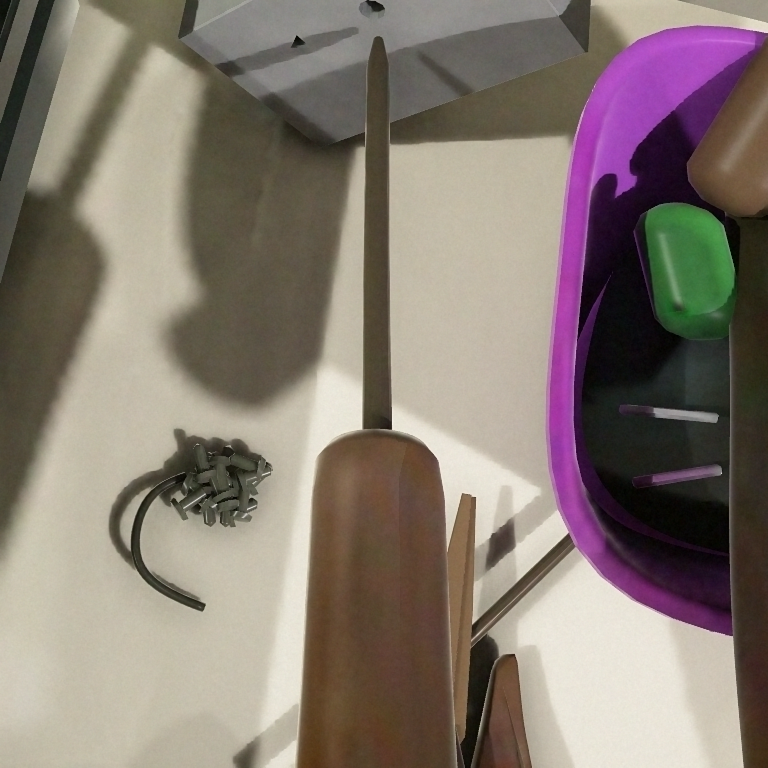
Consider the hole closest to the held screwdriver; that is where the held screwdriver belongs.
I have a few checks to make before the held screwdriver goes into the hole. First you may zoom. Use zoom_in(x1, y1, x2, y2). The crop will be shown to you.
zoom_in(290, 0, 470, 180)
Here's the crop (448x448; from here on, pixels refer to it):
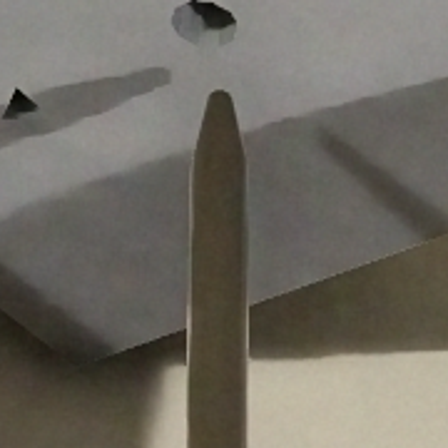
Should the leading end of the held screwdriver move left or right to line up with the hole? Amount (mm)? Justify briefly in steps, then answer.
Leading end at [219, 99], hole at [204, 24]
Gap along the axis ≈ 6.0 mm
Pushed straight in, it lands at [227, 48]
Its miss has a component of 25.5 px right
Scale that way ≈ 10.43 px/mm
Offset = 25.5 / 10.43 = 2.4 mm
Final answer: Left, 2.4 mm
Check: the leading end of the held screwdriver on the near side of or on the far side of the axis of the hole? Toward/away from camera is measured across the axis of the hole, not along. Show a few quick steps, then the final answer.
Leading end at [219, 99], hole at [204, 24]
Gap along the axis ≈ 6.0 mm
Pushed straight in, it lands at [227, 48]
Its miss has a component of 19.7 px to the far side
Scale that way ≈ 7.27 px/mm
Offset = 19.7 / 7.27 = 2.7 mm
Final answer: Far side
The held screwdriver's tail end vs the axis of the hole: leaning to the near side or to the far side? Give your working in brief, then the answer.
If it were straight, the held screwdriver would be seen about 51° from end-on
It's seen about 40° from end-on
Its tail end leans 51 - 40 = 11° to the near side, so its leading end points to the far side
Final answer: Near side
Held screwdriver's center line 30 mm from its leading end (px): [218, 331]
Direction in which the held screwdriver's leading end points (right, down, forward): [0.00, -0.88, 0.48]
